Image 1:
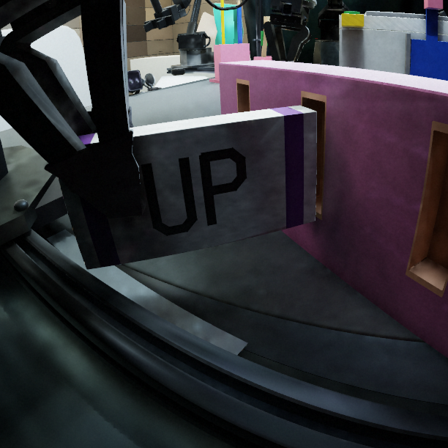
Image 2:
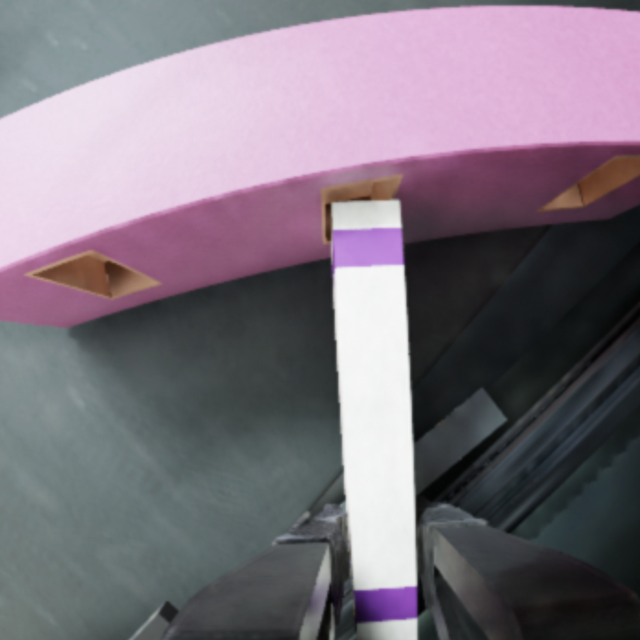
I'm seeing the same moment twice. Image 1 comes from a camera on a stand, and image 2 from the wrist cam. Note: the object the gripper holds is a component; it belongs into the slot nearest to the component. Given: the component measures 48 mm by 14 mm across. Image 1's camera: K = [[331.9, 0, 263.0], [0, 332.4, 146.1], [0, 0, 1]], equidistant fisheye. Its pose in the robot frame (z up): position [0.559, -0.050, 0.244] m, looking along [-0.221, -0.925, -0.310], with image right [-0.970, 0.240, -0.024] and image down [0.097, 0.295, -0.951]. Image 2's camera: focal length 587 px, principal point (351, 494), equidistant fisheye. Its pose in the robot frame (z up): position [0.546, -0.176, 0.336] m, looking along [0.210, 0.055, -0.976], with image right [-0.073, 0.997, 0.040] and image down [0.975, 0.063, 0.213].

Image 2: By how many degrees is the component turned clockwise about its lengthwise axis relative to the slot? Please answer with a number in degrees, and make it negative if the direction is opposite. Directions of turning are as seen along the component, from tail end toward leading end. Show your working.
Across its leading end, its midline runs from (330, 227) to (388, 225)
Matched to the slot, that would run from (330, 227) to (388, 225)
So it's rolled about 0°
Final answer: 0
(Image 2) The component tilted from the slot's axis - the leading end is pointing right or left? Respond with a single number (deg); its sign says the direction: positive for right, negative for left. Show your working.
Leading end at (359, 226)
50 mm back along its center line: (371, 428)
If it were straight, that would be at (401, 425)
The difference has a component of 30.8 px left
At about 4.09 px/mm, that's 30.8 / 4.09 = 7.5 mm
Its tail end leans asin(7.5 / 50) = 9° that way, so its leading end points right
Final answer: 9
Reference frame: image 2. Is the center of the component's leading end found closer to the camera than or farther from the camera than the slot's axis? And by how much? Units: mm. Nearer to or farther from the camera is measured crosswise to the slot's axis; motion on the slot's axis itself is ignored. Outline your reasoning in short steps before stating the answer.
Image 2: leading end at (359, 226), slot at (356, 214)
Image 1: leading end at (308, 164), slot at (312, 156)
Let g be the gap along the axis, d the offset away from image 2's camera, and s the offset to the right in image 2
s ≈ 0.3 mm
In image 2 it looks 2.9 mm out along the axis: 0.97 g + 0.24 d = 2.9
In image 1 it looks 2.7 mm across the axis (down is positive): 0.95 d + 0.32 s = 2.7
Solving: g = 2.3 mm, d = 2.7 mm
Final answer: Farther, 2.7 mm
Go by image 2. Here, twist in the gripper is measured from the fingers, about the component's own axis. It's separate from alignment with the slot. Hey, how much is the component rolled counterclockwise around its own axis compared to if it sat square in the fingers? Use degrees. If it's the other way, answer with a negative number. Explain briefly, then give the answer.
Across its leading end, its midline runs from (330, 227) to (388, 225)
Square in the fingers, that would run from (330, 227) to (388, 225)
So it's rolled about 0°
Final answer: 0
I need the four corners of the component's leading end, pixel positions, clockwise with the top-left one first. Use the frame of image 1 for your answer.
(300, 105), (317, 111), (315, 221), (300, 207)
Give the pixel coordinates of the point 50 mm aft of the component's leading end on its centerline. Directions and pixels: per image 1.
(189, 186)
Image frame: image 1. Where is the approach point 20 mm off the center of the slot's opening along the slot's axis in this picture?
(271, 166)
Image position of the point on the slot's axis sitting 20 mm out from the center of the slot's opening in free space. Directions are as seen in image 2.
(373, 294)
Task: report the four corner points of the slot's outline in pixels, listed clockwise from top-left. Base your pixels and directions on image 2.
(324, 191), (398, 178), (378, 232), (325, 242)
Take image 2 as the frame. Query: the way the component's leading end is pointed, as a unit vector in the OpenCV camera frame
[-0.06, -0.97, -0.23]
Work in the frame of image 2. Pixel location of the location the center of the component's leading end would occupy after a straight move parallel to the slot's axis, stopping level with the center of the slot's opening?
(357, 217)
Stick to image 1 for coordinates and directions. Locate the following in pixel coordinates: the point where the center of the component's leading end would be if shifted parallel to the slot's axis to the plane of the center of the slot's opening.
(312, 163)
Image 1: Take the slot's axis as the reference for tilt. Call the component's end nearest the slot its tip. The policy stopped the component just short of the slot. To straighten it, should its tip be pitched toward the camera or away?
Its tip should be pitched away from the camera.
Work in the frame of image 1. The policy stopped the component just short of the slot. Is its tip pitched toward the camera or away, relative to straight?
Its tip is pitched toward the camera.
